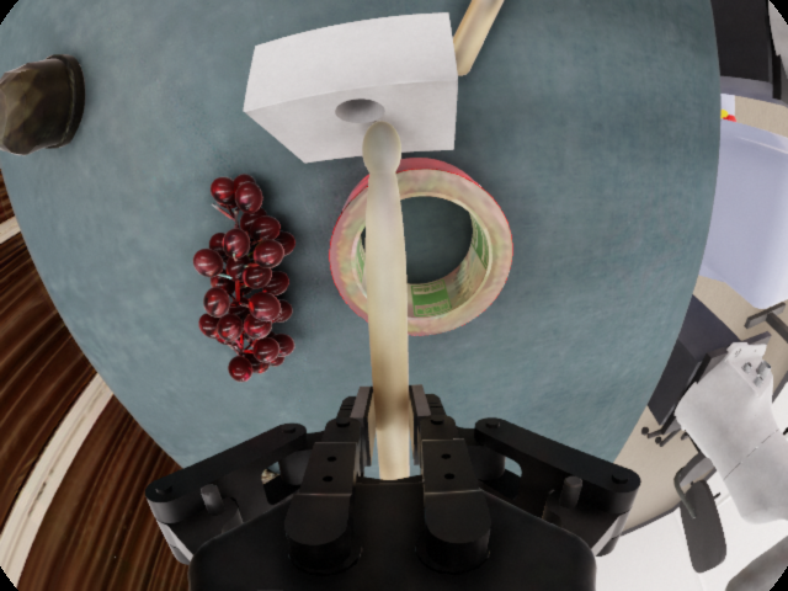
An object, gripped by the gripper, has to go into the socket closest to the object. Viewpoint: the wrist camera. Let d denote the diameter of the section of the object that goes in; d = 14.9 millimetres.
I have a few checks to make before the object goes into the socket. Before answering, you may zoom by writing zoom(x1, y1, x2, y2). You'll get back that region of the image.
zoom(270, 70, 480, 280)
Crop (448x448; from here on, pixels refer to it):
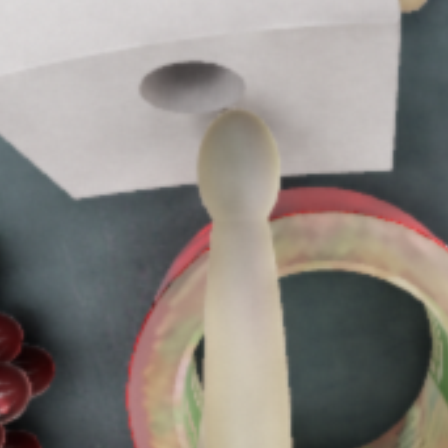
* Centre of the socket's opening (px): (192, 88)
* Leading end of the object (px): (236, 109)
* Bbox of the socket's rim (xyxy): [139, 61, 245, 113]
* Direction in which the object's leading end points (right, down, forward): [-0.03, -0.96, -0.29]
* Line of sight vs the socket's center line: 59°
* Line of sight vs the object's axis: 76°
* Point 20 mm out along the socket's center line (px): (191, 193)
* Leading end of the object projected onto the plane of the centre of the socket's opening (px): (236, 107)
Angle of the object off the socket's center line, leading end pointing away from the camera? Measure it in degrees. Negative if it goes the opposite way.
-15
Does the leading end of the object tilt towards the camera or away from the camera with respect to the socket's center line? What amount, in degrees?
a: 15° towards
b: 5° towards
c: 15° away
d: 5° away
a
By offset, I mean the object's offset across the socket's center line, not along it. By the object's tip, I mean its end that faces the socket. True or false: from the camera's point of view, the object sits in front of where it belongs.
False
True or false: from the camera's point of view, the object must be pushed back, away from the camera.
False
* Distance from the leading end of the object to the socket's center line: 10.4 mm
